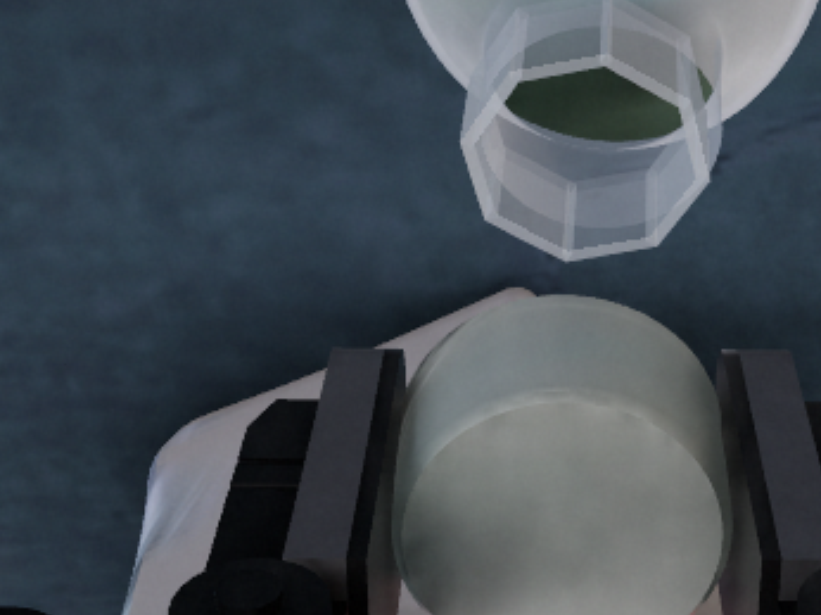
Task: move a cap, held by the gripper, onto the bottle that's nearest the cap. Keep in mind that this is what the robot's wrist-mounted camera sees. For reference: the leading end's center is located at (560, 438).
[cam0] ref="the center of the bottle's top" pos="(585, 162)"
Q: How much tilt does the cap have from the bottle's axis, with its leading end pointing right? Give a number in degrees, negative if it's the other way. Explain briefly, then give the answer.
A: Leading end at (560, 438)
10 mm back along its center line: (561, 496)
If it were straight, that would be at (556, 511)
The difference has a component of 4.8 px right
At about 10.78 px/mm, that's 4.8 / 10.78 = 0.4 mm
Its tail end leans asin(0.4 / 10) = 2° that way, so its leading end points left
So: -2
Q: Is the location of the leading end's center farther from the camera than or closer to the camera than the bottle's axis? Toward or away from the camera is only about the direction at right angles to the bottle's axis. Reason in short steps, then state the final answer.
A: Leading end at (560, 438), bottle at (585, 162)
Gap along the axis ≈ 26.6 mm
Pushed straight on, it lands at (569, 274)
Its miss has a component of 112.6 px farther from the camera
Scale that way ≈ 7.68 px/mm
Offset = 112.6 / 7.68 = 14.7 mm
So: Farther
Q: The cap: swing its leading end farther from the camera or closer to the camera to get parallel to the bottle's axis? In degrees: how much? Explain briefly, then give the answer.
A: If it were straight, the cap would be seen about 42° from end-on
It's seen about 32° from end-on
Its tail end leans 42 - 32 = 10° closer to the camera, so its leading end points farther from the camera
So: Closer, 10°
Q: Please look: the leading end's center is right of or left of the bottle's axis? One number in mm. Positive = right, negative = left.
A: -1.0
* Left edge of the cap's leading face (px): (397, 434)
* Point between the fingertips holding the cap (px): (560, 465)
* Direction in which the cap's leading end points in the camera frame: [-0.04, -0.45, 0.89]
